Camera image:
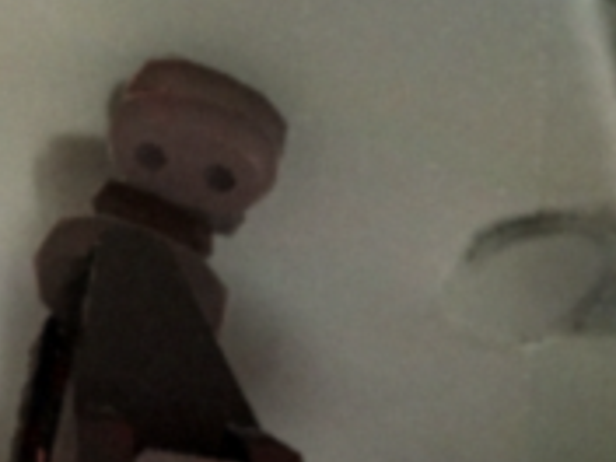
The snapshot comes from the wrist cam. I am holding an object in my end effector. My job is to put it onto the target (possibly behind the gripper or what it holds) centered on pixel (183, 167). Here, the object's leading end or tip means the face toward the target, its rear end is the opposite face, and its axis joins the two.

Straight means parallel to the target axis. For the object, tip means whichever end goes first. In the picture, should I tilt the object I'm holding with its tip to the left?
No

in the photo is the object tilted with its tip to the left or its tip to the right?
left

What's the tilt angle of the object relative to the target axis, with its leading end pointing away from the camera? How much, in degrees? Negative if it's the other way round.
1

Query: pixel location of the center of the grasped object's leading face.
[138, 266]

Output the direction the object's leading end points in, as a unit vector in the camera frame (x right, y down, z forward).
[0.29, -0.47, 0.83]

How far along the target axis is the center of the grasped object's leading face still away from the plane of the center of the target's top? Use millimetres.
18.6 mm

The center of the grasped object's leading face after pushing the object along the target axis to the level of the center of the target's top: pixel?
[185, 169]
